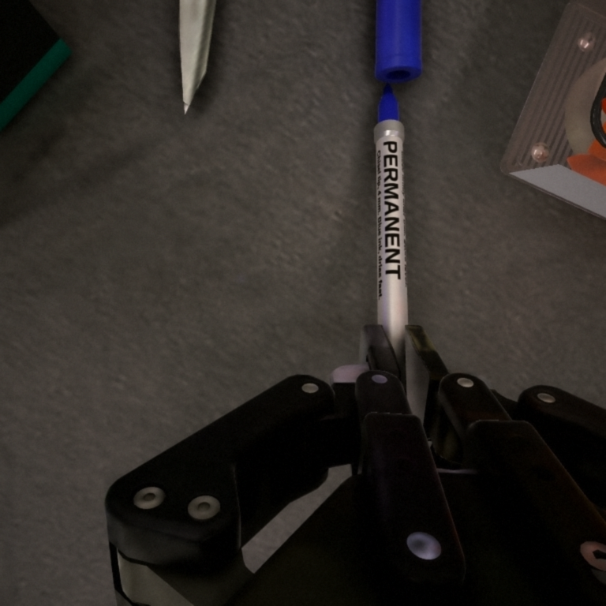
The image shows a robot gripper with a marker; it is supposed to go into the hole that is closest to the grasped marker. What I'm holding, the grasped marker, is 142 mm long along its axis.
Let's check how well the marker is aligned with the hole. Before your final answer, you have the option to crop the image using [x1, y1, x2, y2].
[320, 50, 450, 180]
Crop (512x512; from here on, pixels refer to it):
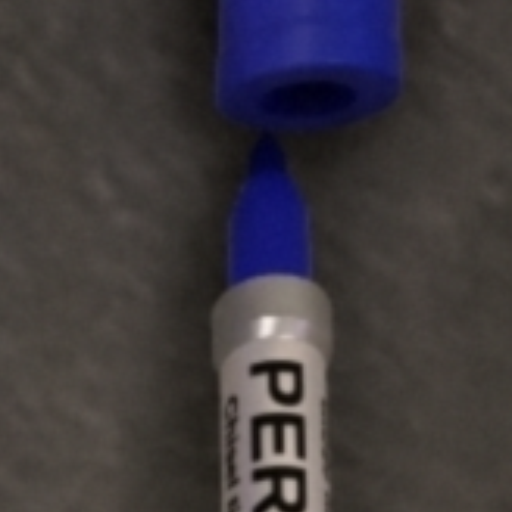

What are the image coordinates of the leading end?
[266, 137]

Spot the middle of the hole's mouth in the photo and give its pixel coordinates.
[308, 99]

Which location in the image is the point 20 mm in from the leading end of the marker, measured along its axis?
[269, 291]

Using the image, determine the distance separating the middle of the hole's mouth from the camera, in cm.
22.2 cm

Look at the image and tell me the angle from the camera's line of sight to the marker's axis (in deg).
47.1

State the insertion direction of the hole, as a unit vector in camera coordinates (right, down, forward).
[-0.01, -1.00, -0.10]

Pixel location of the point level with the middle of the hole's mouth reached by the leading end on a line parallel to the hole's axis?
[266, 116]

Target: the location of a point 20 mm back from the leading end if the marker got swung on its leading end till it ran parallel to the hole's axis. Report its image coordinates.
[264, 328]

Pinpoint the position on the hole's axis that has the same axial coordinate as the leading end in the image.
[307, 120]

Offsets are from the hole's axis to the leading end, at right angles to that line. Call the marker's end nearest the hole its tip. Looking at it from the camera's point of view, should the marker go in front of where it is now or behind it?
front

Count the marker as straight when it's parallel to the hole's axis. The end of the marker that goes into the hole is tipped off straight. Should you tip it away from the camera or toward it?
toward

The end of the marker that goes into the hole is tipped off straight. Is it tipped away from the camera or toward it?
away

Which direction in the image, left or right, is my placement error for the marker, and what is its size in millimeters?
Left, 4.2 mm

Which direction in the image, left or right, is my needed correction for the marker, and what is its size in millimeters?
Right, 4.2 mm

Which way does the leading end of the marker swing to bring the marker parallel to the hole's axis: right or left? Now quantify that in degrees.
1.5 degrees right

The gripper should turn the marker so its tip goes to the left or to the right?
So the tip goes to the right.
